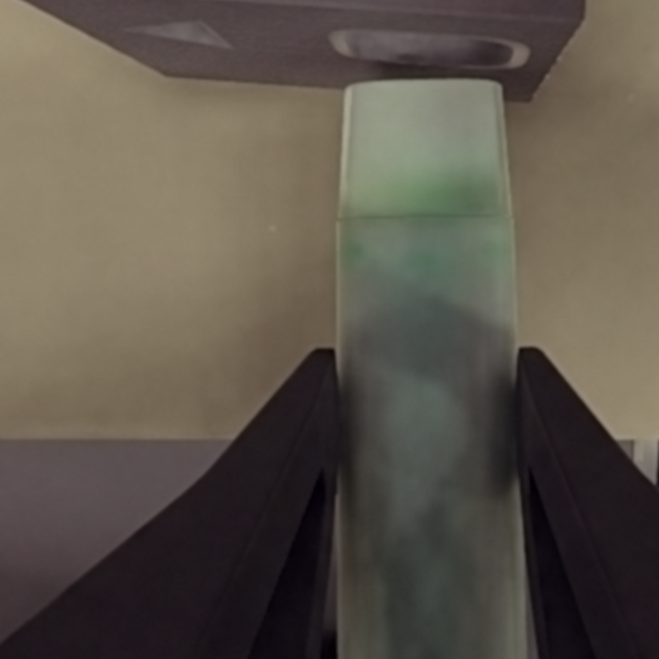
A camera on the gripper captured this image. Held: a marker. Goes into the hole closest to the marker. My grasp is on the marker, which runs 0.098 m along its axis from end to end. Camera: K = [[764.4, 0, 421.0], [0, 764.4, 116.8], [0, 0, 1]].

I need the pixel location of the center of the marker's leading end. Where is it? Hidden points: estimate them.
(423, 92)
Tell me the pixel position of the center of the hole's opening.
(429, 50)
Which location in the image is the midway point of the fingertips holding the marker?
(426, 381)
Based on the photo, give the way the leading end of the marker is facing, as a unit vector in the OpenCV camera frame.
[-0.02, -0.98, 0.20]
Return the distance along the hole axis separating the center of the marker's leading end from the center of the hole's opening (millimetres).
7.3 mm
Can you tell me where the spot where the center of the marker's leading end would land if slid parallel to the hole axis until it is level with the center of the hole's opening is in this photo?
(427, 47)
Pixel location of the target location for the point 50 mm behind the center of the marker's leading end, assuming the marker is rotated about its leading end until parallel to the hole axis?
(397, 420)
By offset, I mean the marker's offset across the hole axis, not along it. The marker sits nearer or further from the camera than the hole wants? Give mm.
Nearer, 2.2 mm.
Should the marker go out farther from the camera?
Yes
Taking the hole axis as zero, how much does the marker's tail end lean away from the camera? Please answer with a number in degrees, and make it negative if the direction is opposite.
-4
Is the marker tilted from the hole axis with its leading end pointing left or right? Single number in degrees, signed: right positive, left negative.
-5
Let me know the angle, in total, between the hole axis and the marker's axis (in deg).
7°
